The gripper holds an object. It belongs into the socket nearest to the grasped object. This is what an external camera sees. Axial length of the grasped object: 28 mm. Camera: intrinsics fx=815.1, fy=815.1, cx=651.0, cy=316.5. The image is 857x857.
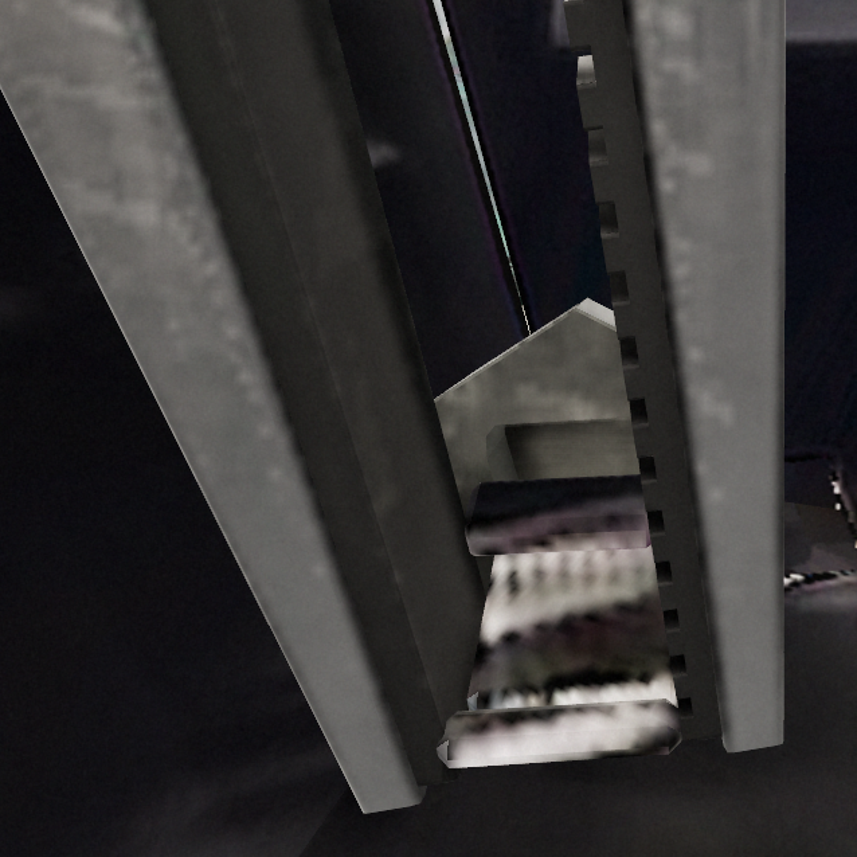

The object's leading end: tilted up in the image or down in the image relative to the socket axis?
up
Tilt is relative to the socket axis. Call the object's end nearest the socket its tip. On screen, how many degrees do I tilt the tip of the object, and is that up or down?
23.6°, down
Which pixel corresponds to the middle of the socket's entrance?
(585, 483)
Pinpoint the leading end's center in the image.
(574, 513)
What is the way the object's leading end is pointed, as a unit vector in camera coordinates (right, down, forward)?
[-0.03, -0.45, 0.89]
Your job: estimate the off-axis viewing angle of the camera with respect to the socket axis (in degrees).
14.9
